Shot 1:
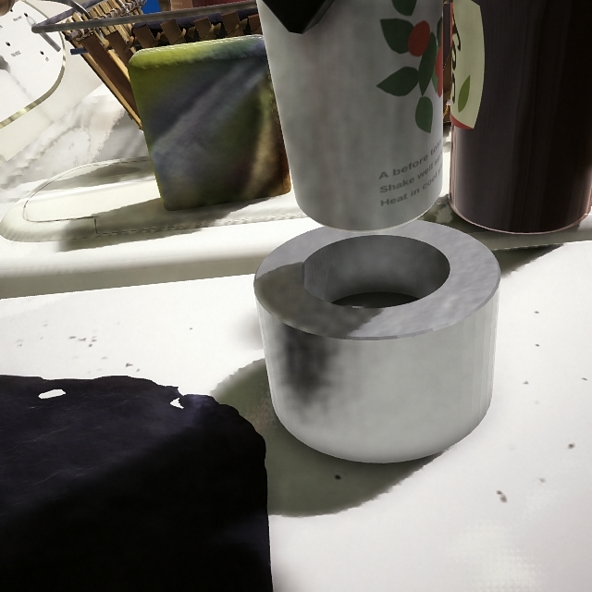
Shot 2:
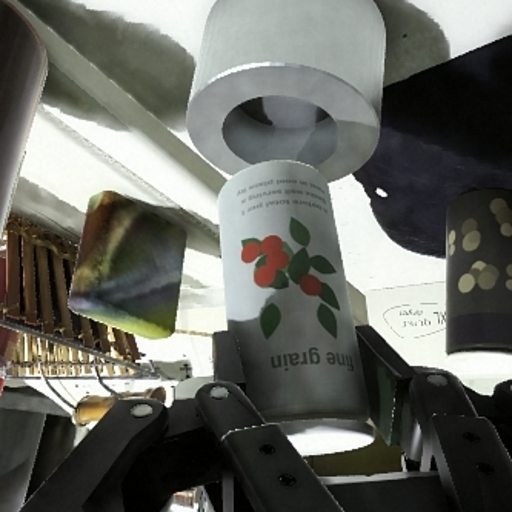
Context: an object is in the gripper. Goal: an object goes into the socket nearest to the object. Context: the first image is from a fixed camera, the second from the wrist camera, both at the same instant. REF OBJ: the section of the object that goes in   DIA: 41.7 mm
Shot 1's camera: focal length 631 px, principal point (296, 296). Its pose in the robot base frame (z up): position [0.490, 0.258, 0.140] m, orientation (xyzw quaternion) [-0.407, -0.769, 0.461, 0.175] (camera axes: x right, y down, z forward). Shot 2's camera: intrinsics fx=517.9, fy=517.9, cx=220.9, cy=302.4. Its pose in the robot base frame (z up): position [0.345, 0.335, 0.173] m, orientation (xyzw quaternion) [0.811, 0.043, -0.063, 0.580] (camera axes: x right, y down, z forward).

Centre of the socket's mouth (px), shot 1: (373, 268)
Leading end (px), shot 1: (368, 191)
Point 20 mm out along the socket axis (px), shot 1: (370, 207)
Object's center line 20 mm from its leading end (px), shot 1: (362, 128)
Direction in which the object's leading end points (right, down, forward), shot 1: [0.15, 0.71, 0.68]
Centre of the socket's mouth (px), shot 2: (279, 137)
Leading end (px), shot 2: (272, 194)
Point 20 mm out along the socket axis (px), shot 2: (273, 181)
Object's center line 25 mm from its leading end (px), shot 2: (278, 252)
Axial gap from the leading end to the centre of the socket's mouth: 25.1 mm
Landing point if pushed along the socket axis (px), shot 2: (280, 138)
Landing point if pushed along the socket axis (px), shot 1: (371, 268)
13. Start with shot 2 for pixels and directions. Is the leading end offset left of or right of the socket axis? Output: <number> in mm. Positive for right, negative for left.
0.2
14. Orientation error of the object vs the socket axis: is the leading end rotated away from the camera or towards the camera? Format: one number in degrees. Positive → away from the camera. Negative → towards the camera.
5.3
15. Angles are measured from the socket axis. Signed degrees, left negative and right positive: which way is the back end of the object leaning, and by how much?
+11.6°
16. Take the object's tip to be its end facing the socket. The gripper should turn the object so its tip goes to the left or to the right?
So the tip goes to the right.
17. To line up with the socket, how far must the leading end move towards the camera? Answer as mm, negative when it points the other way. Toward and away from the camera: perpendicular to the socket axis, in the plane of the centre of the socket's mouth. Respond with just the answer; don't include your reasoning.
0.4
